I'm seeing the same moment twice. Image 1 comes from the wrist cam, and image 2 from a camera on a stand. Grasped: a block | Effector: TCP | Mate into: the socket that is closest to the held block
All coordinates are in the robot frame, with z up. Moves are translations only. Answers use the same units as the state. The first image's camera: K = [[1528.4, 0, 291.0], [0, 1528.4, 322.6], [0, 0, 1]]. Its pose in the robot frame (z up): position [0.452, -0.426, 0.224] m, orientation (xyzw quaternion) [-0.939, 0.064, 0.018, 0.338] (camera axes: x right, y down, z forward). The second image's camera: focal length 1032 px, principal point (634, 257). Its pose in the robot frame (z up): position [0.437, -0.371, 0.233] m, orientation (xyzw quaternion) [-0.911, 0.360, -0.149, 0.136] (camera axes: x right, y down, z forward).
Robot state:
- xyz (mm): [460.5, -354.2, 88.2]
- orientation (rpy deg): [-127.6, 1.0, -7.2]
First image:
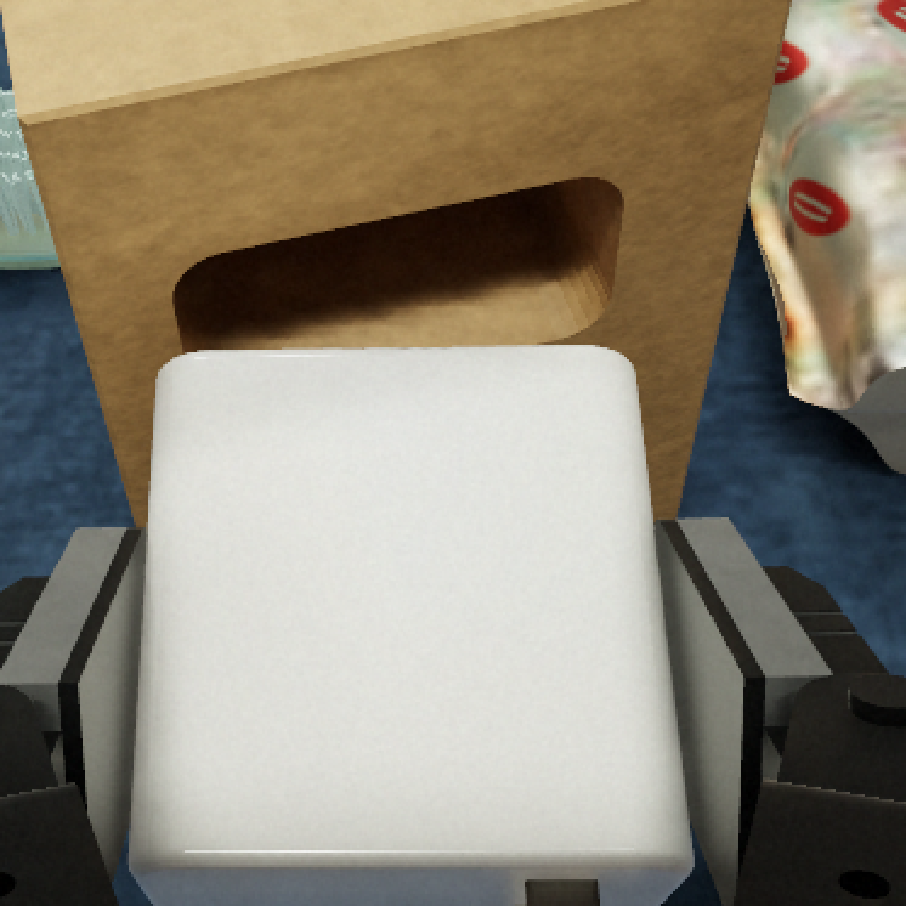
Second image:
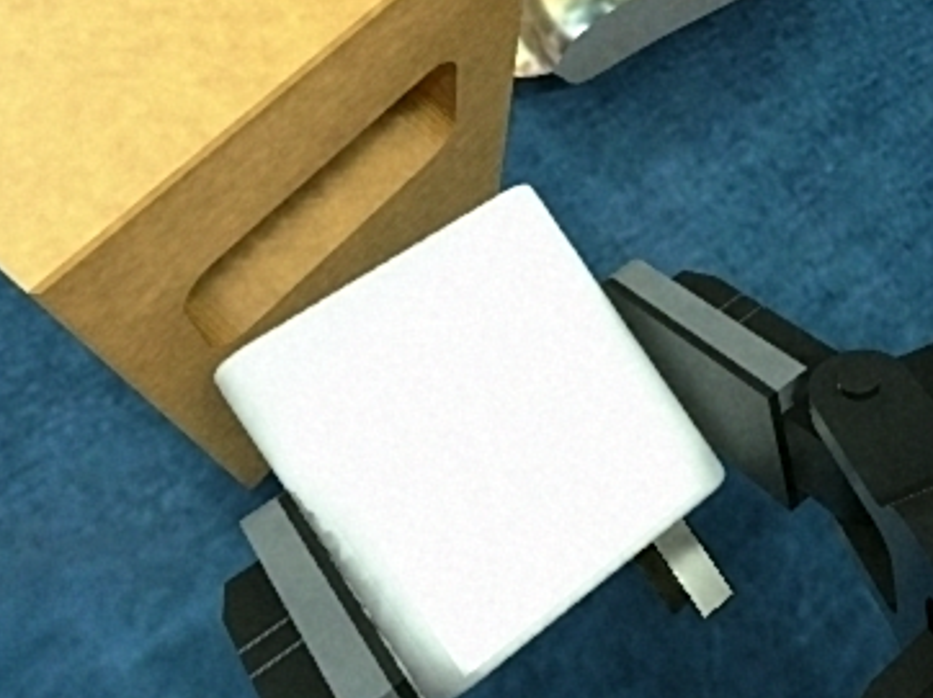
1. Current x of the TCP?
460.5
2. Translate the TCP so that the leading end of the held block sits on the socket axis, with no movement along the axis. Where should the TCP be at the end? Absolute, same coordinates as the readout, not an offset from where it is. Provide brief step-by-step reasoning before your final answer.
Now at [460.5, -354.2, 88.2]
Move by [4.2, 0.4, 2.8]
x: 460.5 + 4.2 = 464.7
y: -354.2 + 0.4 = -353.8
z: 88.2 + 2.8 = 91.0
Answer: [464.7, -353.8, 91.0]
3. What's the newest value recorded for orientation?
[-127.6, 1.0, -7.2]
